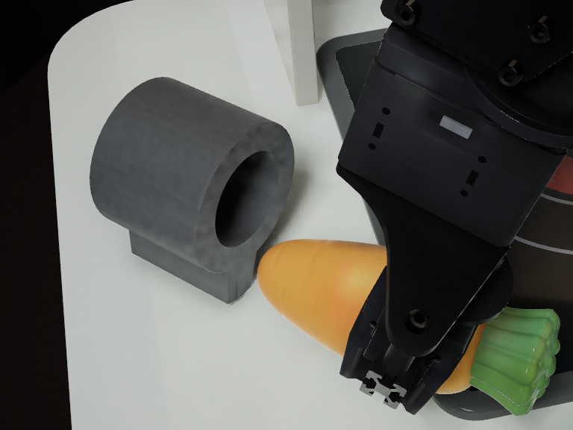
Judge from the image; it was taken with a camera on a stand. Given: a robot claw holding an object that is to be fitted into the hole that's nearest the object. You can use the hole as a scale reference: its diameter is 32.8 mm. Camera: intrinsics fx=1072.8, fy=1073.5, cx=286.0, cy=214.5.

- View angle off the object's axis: 71 degrees
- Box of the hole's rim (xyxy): [215, 151, 278, 247]
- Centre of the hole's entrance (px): (247, 199)

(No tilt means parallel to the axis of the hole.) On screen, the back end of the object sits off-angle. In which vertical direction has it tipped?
Up

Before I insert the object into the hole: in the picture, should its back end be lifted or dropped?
Dropped
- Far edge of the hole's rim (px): (268, 211)

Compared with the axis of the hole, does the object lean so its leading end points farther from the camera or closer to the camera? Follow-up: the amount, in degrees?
Closer, 7 degrees

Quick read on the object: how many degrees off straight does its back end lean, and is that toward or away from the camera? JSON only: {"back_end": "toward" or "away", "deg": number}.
{"back_end": "away", "deg": 7}
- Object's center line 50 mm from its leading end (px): (415, 320)
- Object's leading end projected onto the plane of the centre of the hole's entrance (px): (214, 241)
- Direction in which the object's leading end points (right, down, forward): [-0.89, -0.31, 0.32]

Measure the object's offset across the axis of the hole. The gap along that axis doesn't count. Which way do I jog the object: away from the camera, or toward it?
away

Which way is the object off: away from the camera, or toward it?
toward
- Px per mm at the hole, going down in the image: 3.2
